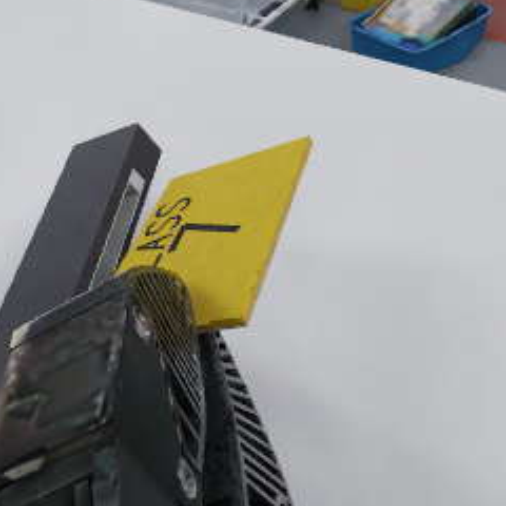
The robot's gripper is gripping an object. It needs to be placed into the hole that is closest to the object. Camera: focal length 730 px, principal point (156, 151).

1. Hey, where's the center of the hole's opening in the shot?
(100, 283)
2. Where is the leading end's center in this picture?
(130, 254)
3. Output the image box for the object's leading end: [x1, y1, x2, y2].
[72, 178, 175, 353]
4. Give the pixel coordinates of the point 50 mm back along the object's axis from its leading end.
(283, 216)
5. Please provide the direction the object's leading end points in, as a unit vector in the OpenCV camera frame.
[-0.78, 0.27, 0.57]
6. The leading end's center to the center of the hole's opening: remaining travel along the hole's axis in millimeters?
11 mm
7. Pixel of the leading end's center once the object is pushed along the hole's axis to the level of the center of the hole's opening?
(103, 260)
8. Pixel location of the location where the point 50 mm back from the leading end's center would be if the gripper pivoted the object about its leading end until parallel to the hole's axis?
(283, 219)
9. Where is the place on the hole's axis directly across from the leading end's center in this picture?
(127, 278)
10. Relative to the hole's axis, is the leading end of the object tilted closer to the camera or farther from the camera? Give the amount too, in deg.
0 deg
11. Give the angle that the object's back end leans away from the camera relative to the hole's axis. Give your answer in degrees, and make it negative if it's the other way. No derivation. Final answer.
0
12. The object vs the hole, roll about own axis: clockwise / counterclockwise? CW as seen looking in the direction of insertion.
clockwise
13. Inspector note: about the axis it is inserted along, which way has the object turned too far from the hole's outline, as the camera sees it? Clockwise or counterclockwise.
clockwise
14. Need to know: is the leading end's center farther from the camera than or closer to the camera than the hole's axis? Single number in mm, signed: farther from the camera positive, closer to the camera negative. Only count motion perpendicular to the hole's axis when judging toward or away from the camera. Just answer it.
3
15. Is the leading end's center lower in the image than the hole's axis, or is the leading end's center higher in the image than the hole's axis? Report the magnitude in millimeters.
higher, 6 mm
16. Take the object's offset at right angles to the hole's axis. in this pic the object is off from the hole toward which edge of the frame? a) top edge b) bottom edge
a
